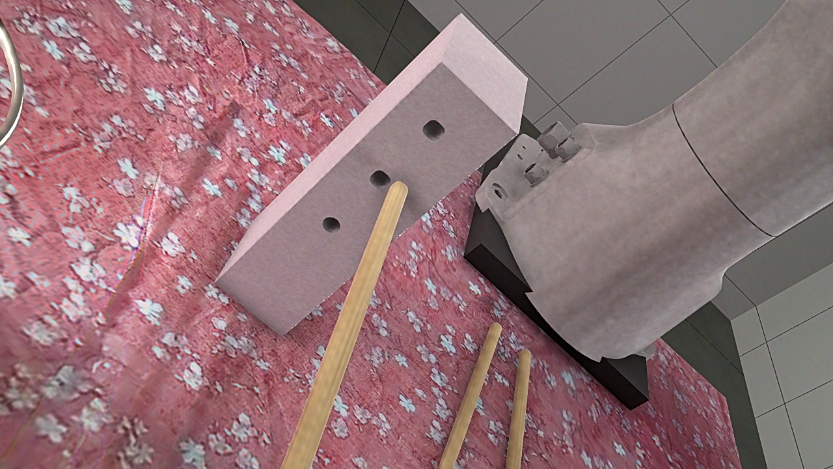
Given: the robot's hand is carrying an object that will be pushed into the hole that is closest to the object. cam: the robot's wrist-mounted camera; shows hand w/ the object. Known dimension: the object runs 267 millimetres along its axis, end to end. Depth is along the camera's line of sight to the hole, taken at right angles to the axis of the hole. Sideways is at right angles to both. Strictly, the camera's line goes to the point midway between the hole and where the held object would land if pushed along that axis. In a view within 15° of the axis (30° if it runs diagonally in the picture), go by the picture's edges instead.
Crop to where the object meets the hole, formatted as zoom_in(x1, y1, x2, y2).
zoom_in(370, 140, 470, 240)
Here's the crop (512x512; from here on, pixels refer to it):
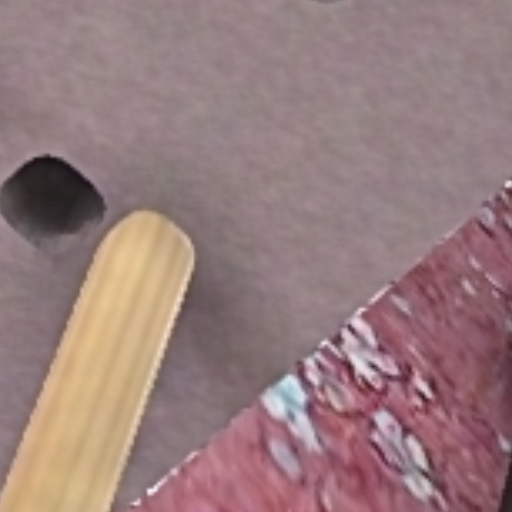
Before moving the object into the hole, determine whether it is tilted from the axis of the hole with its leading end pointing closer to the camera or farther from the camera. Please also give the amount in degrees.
1° farther
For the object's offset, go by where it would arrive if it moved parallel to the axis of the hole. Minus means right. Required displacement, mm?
8.4 mm
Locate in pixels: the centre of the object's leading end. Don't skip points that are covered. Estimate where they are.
(152, 240)
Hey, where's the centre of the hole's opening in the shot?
(50, 204)
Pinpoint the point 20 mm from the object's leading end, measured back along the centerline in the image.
(105, 367)
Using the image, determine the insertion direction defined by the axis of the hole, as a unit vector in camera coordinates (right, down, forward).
[0.17, -0.53, 0.83]
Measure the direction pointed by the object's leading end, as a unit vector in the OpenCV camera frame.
[0.16, -0.52, 0.84]
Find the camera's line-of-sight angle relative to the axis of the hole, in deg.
31
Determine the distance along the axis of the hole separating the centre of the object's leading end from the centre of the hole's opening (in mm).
4.0
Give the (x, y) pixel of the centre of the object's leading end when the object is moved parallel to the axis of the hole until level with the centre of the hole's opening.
(161, 215)
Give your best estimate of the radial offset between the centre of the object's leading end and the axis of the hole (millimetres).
8.9
